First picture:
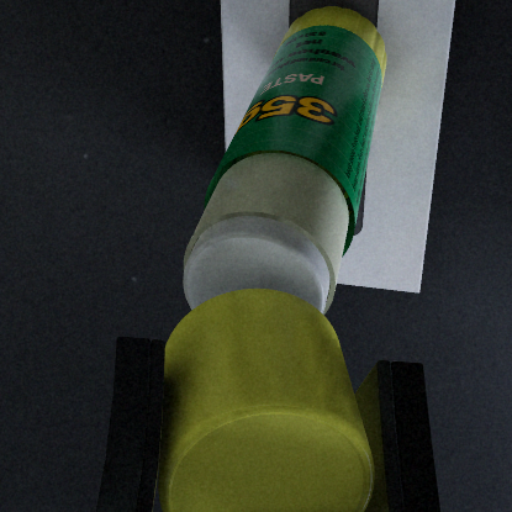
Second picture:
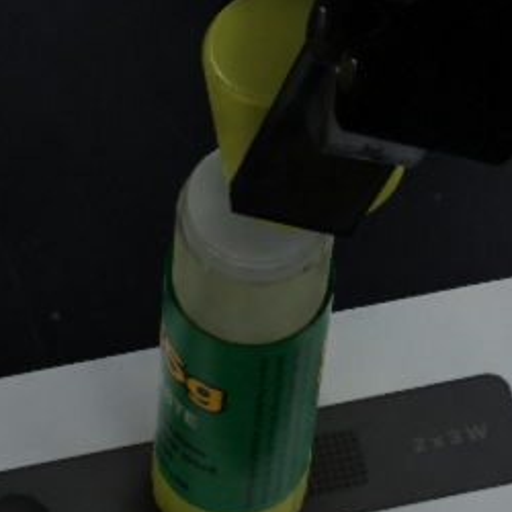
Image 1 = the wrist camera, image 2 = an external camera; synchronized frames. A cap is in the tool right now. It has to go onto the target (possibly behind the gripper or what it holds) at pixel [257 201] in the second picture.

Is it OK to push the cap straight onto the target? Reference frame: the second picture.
No. Tilt the cap's back end 12 deg to the right and 13 deg toward the viewer, pivoting on its leading end. Shift the cap 0.0089 m to the left and 0.0045 m toward the viewer. Then push it straight on.
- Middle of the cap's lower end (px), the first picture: (252, 365)
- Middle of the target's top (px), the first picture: (252, 294)
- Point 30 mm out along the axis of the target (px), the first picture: (207, 426)
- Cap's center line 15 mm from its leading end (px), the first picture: (259, 424)
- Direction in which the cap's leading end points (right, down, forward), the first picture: [-0.10, -0.43, 0.90]
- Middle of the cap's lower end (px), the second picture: (315, 164)
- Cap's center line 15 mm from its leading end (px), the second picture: (303, 101)
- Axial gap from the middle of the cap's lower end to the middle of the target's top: 0.0065 m
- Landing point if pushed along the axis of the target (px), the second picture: (312, 184)
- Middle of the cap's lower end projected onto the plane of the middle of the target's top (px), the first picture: (260, 340)
